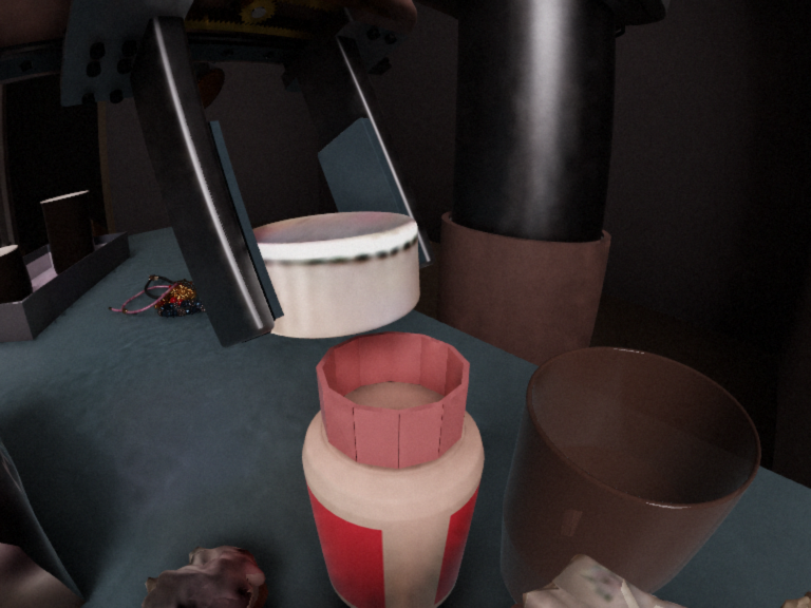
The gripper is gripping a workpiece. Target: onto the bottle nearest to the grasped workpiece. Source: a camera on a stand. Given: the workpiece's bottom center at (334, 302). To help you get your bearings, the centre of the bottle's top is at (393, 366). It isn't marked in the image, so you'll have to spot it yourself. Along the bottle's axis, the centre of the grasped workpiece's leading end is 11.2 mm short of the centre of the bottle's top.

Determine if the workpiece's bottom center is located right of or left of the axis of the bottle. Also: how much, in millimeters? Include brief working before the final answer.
Bottom at (334, 302), bottle at (393, 366)
Gap along the axis ≈ 11.2 mm
Pushed straight on, it lands at (336, 344)
Its miss has a component of 56.1 px left
Scale that way ≈ 4.18 px/mm
Offset = 56.1 / 4.18 = 13.4 mm
Answer: left, 13.4 mm
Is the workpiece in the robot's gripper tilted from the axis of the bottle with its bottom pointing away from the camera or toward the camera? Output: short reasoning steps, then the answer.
If it were straight, the workpiece would be seen about 68° from end-on
It's seen about 70° from end-on
Its top leans 70 - 68 = 2° away from the camera, so its bottom points toward the camera
Answer: toward
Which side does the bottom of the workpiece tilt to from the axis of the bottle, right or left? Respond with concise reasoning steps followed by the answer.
Bottom at (334, 302)
10 mm back along its center line: (329, 262)
If it were straight, that would be at (332, 262)
The difference has a component of 2.8 px left
At about 4.29 px/mm, that's 2.8 / 4.29 = 0.7 mm
Its top leans asin(0.7 / 10) = 4° that way, so its bottom points right
Answer: right
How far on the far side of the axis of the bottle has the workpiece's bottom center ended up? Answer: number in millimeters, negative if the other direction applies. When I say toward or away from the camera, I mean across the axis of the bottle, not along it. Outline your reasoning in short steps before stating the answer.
Bottom at (334, 302), bottle at (393, 366)
Gap along the axis ≈ 11.2 mm
Pushed straight on, it lands at (336, 344)
Its miss has a component of 23.5 px away from the camera
Scale that way ≈ 2.09 px/mm
Offset = 23.5 / 2.09 = 11.2 mm
Answer: +11.2
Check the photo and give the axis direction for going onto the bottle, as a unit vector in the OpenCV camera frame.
[-0.02, 0.92, 0.38]
